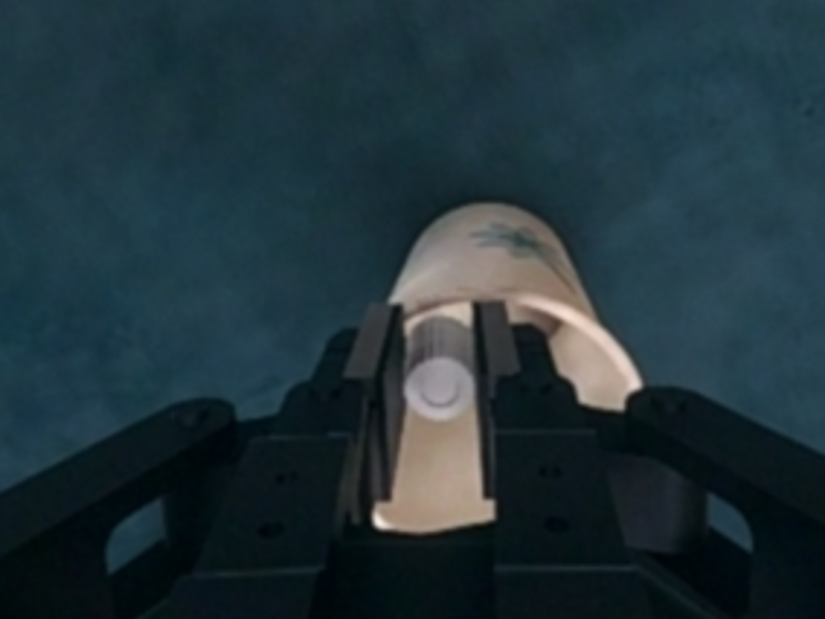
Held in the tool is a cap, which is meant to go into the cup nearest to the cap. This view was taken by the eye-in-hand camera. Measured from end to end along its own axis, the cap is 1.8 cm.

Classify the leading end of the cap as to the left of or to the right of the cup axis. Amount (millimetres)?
11 mm left
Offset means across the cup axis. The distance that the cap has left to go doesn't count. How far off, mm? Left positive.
11 mm
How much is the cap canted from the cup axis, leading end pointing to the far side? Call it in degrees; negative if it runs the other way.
0
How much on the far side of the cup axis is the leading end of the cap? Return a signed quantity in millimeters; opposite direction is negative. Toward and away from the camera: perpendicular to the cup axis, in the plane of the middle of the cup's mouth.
-25
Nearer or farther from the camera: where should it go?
farther
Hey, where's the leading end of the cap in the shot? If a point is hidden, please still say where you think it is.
(440, 346)
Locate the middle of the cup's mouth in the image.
(487, 438)
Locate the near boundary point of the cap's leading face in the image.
(440, 313)
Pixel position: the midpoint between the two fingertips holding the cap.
(438, 361)
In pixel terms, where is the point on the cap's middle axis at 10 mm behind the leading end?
(440, 369)
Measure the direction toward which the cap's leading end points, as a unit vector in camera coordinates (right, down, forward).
[0.01, -0.29, 0.96]
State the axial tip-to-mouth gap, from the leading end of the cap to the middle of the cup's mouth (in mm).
3
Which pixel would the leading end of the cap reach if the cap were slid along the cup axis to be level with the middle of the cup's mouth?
(440, 339)
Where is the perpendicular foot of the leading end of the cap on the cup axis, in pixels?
(487, 446)
